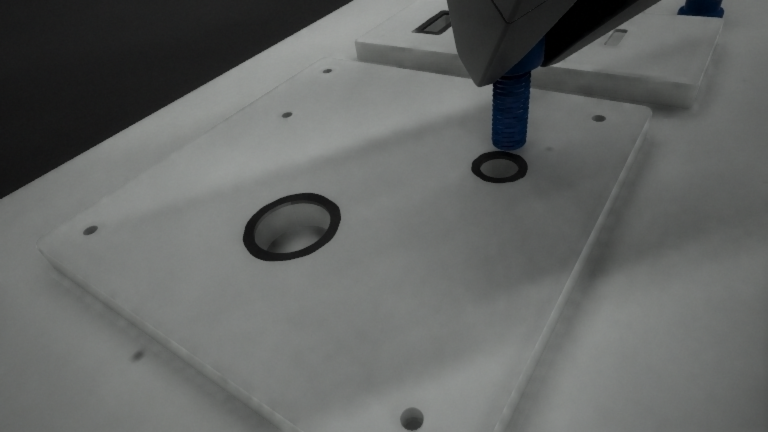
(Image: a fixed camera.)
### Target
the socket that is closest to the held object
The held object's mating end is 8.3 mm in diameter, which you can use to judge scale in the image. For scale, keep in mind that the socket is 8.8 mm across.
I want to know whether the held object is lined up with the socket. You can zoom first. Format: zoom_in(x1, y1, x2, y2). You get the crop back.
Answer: zoom_in(420, 60, 600, 240)
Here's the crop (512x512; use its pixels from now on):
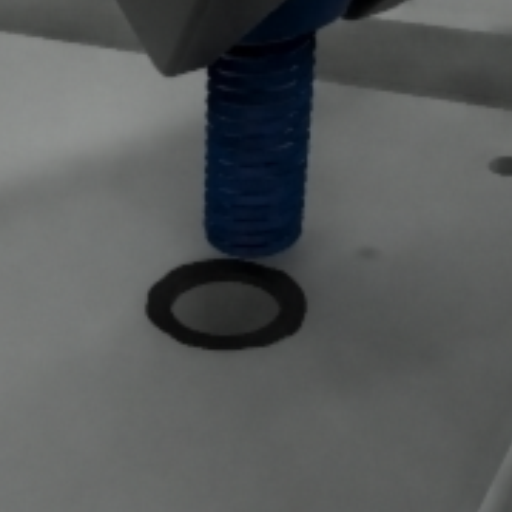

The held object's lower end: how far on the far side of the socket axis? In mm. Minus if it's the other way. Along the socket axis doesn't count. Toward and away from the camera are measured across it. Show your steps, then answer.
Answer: Lower end at [252, 231], socket at [225, 303]
Gap along the axis ≈ 0.5 mm
Pushed straight in, it lands at [251, 236]
Its miss has a component of 66.7 px farther from the camera
Scale that way ≈ 6.73 px/mm
Offset = 66.7 / 6.73 = 9.9 mm
Final answer: +9.9

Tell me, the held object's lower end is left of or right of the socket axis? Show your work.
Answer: Lower end at [252, 231], socket at [225, 303]
Gap along the axis ≈ 0.5 mm
Pushed straight in, it lands at [251, 236]
Its miss has a component of 24.3 px right
Scale that way ≈ 12.25 px/mm
Offset = 24.3 / 12.25 = 2.0 mm
Final answer: right
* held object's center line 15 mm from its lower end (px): [259, 69]
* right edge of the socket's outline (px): [281, 303]
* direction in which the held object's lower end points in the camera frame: [0.13, 0.75, 0.64]
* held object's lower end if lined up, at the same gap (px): [225, 298]
